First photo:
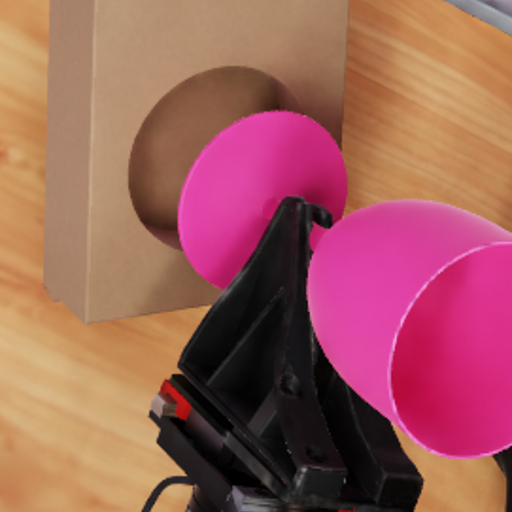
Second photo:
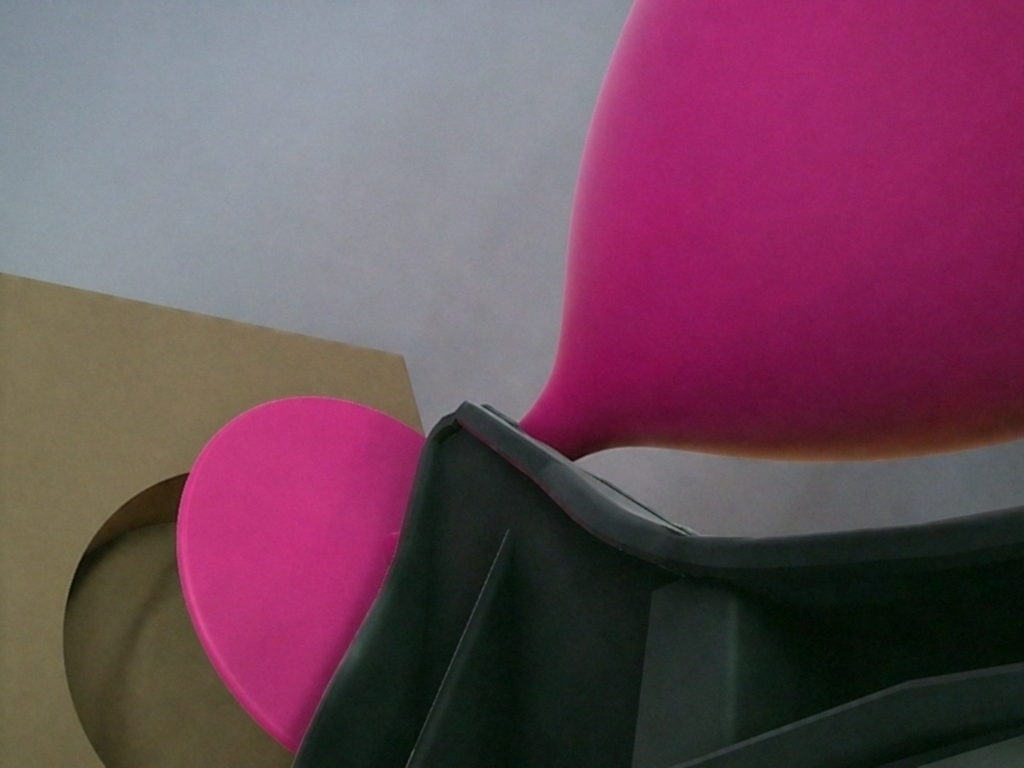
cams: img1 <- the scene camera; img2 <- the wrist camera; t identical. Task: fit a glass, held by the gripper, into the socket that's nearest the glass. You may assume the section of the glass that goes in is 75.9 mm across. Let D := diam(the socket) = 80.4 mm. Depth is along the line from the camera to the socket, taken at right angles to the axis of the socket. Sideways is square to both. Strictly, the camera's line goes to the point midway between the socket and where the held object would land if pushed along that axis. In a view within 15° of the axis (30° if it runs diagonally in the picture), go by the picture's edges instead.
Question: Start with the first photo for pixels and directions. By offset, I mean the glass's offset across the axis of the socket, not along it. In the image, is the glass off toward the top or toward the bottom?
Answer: Bottom
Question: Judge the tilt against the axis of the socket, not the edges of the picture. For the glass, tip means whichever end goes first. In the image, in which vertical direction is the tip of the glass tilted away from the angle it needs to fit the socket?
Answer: Down
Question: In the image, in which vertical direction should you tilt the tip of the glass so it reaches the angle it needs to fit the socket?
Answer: Up
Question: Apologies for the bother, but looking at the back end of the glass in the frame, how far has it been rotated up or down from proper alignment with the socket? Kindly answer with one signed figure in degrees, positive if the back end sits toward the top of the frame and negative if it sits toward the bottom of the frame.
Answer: +3.2°
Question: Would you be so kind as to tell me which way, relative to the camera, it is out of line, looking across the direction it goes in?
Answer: Away from the camera
